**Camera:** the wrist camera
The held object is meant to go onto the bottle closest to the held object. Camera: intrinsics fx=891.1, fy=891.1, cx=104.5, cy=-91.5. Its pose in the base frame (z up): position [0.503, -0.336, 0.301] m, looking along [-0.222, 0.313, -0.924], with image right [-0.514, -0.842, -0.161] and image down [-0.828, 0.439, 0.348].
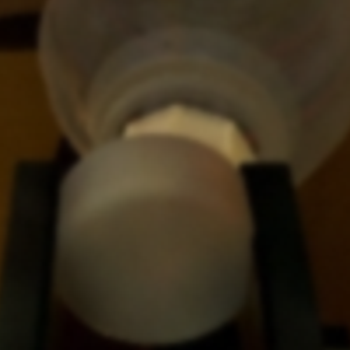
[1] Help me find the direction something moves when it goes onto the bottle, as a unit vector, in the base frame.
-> [0.00, 0.00, -1.00]

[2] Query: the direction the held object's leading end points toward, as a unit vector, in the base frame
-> [0.09, 0.11, -0.99]

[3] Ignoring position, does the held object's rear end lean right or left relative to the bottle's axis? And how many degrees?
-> right, 8 degrees

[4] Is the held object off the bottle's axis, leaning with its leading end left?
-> yes

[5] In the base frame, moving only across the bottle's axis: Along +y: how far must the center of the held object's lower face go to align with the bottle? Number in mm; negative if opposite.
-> -2.4

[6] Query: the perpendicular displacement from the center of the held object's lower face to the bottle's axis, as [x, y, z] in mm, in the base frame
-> [-2.9, -2.4, 0.0]

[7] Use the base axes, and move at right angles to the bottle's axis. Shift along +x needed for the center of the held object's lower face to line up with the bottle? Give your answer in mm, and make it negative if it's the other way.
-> -2.9
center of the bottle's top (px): (181, 198)
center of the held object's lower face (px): (153, 215)
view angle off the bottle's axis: 39 degrees
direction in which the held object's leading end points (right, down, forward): [0.02, -0.37, 0.93]
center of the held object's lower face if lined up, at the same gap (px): (177, 225)
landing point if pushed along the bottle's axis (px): (157, 188)
